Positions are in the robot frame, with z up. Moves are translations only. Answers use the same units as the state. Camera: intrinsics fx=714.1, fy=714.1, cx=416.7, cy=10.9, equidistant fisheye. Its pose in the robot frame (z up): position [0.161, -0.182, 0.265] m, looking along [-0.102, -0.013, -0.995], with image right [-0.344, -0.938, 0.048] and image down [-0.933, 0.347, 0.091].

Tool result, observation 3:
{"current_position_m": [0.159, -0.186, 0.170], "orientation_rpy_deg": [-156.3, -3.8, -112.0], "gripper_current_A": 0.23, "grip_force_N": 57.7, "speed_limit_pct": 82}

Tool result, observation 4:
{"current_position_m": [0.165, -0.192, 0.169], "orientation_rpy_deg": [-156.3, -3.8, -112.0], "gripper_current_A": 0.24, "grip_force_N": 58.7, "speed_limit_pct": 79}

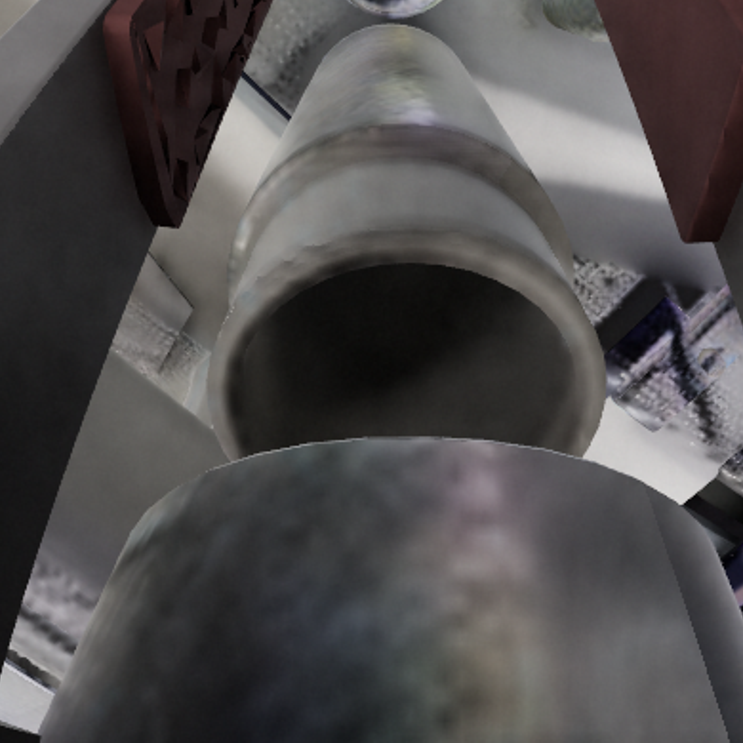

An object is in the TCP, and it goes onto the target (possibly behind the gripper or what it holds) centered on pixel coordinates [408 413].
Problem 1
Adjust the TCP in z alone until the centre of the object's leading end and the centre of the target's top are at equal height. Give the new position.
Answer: [0.165, -0.192, 0.139]
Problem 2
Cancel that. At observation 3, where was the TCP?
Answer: [0.159, -0.186, 0.170]
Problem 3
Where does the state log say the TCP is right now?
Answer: [0.165, -0.192, 0.169]
